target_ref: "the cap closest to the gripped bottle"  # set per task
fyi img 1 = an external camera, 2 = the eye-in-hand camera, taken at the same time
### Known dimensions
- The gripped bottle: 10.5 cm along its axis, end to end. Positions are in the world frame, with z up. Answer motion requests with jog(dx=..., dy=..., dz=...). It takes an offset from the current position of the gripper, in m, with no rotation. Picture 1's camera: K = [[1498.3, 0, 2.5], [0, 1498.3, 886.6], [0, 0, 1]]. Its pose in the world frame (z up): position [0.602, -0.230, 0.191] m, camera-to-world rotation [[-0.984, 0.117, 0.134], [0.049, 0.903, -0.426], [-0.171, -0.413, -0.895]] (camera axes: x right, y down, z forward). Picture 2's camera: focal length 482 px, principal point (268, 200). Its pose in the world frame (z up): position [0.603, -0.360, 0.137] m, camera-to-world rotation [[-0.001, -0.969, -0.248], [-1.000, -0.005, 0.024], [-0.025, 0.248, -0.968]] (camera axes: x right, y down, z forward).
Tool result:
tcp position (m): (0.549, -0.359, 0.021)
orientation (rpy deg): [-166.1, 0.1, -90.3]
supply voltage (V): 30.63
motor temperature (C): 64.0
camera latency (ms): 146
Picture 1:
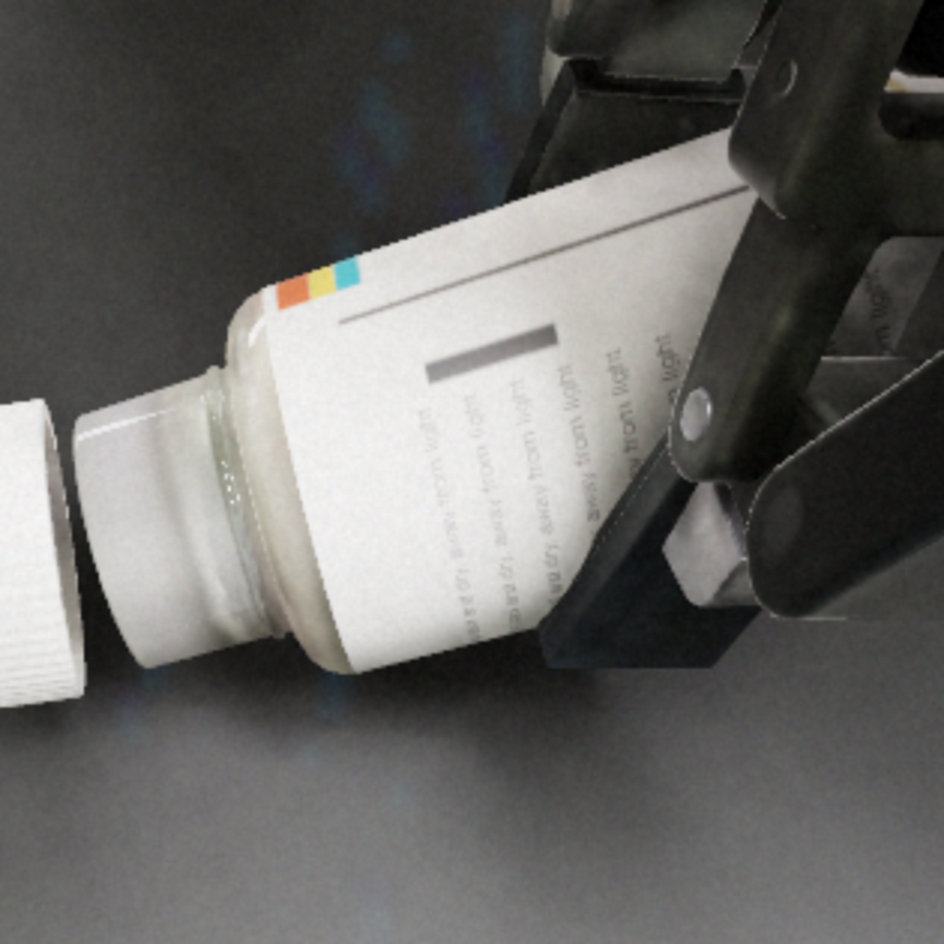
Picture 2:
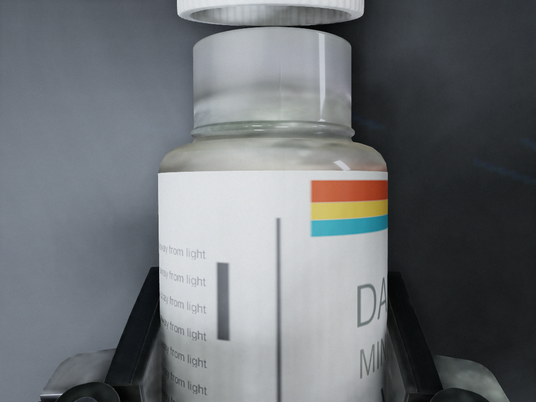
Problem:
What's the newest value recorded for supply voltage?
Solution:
30.63 V
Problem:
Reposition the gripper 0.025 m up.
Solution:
jog(dx=0.000, dy=0.000, dz=0.025)
